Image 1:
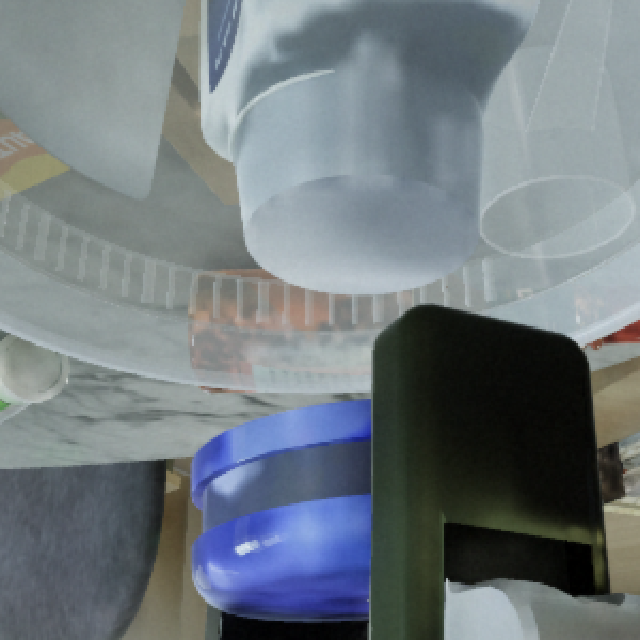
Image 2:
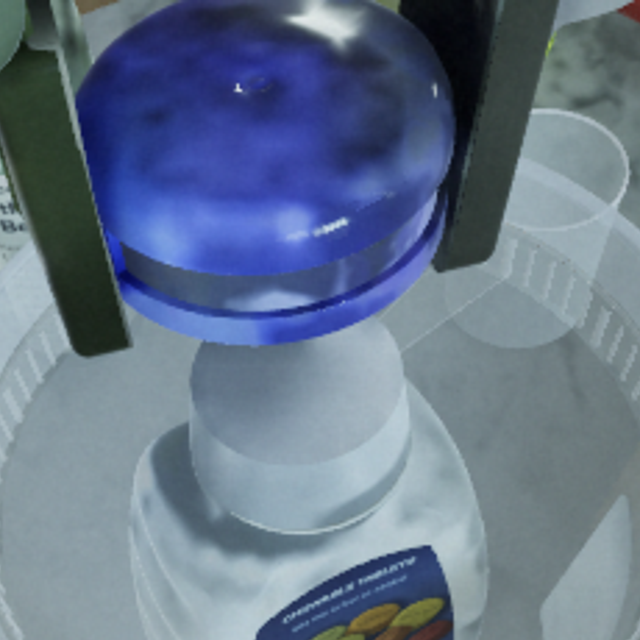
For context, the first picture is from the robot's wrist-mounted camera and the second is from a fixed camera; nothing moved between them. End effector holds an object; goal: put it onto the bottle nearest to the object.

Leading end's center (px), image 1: (371, 456)
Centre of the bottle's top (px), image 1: (362, 241)
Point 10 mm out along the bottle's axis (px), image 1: (364, 309)
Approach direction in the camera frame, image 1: [-0.03, -0.87, 0.50]
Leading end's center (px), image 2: (266, 214)
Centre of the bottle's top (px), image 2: (295, 374)
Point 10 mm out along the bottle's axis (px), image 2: (292, 325)
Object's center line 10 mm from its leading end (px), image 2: (260, 133)
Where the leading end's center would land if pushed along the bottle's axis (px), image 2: (279, 384)
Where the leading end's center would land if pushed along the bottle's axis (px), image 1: (365, 230)
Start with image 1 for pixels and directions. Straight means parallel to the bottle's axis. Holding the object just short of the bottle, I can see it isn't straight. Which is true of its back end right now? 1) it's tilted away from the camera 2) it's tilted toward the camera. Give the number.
1
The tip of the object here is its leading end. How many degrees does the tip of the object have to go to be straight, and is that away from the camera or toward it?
3°, away from the camera
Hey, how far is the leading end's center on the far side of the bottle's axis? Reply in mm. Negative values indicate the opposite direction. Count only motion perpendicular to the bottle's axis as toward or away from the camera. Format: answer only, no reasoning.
-2.7
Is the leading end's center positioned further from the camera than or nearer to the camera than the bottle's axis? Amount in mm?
Nearer, 2.7 mm
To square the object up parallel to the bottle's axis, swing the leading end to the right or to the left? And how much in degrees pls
Right, 3°
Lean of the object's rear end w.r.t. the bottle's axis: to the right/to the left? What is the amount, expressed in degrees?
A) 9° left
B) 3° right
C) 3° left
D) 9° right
B
